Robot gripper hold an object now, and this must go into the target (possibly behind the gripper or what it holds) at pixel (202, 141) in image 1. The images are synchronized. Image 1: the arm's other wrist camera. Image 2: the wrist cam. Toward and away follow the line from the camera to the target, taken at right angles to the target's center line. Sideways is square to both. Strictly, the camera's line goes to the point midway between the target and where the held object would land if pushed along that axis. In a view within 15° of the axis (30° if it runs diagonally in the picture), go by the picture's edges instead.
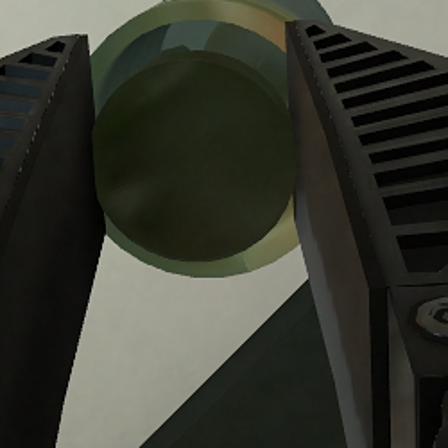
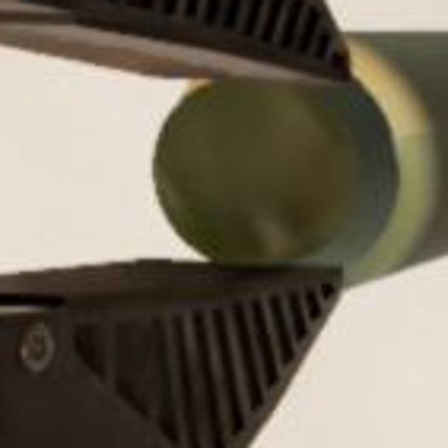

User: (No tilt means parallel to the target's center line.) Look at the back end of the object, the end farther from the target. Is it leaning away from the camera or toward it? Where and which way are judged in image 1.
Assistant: Away
